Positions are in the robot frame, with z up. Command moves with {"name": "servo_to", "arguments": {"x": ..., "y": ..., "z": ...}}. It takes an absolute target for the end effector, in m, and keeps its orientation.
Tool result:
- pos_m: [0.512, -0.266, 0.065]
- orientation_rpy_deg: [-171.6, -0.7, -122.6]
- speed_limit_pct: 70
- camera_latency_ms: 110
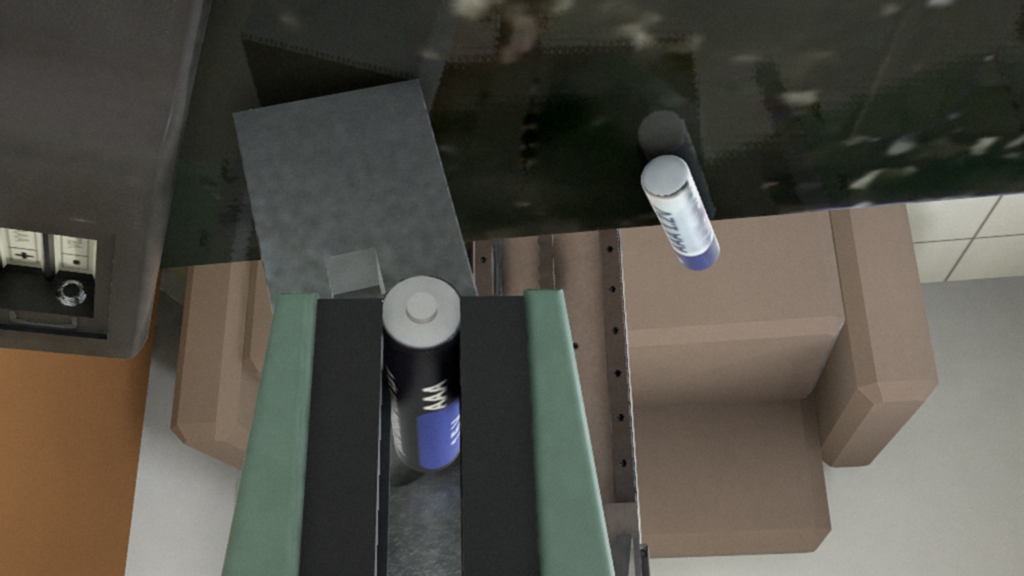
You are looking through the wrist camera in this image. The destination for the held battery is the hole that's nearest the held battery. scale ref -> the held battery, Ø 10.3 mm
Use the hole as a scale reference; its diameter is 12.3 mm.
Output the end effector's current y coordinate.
-0.266 m
